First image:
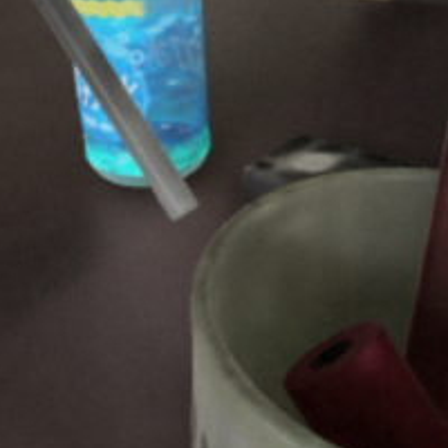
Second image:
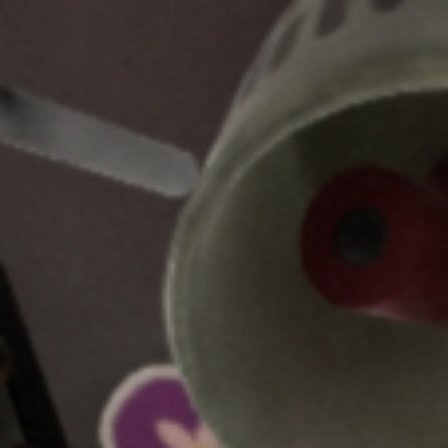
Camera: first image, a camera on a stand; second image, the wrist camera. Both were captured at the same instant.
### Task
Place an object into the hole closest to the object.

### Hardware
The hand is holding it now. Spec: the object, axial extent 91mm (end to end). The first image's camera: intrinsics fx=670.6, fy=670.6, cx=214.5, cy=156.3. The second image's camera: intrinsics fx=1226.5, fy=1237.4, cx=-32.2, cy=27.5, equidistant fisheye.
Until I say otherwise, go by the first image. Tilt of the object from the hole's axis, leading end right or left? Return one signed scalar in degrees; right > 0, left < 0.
-1
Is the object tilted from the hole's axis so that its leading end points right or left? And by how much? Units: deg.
1 degree left
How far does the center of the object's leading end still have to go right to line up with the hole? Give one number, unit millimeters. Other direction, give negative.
9.6
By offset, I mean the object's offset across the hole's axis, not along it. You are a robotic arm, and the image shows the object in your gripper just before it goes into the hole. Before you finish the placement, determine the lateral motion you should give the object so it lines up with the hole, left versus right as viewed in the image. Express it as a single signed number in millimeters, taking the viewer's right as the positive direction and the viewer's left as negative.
+9.6 mm
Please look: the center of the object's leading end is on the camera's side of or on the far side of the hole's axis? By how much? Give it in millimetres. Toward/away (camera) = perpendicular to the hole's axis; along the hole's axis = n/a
0.4 mm to the camera's side
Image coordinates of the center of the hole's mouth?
[331, 354]
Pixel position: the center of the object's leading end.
[186, 213]
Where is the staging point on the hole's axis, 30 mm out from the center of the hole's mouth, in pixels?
[251, 230]
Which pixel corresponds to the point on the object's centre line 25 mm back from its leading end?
[122, 112]
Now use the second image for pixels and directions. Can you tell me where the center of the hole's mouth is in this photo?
[360, 236]
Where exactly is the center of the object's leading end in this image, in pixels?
[181, 175]
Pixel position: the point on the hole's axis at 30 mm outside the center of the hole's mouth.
[270, 206]
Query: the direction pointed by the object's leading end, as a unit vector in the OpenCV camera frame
[0.68, 0.28, 0.67]
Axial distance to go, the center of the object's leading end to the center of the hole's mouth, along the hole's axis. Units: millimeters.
40.2 mm
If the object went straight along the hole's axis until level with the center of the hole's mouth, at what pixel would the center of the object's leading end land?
[314, 219]
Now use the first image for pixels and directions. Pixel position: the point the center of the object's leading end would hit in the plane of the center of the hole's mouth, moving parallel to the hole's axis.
[292, 380]
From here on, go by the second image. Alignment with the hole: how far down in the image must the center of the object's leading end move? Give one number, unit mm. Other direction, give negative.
0.3
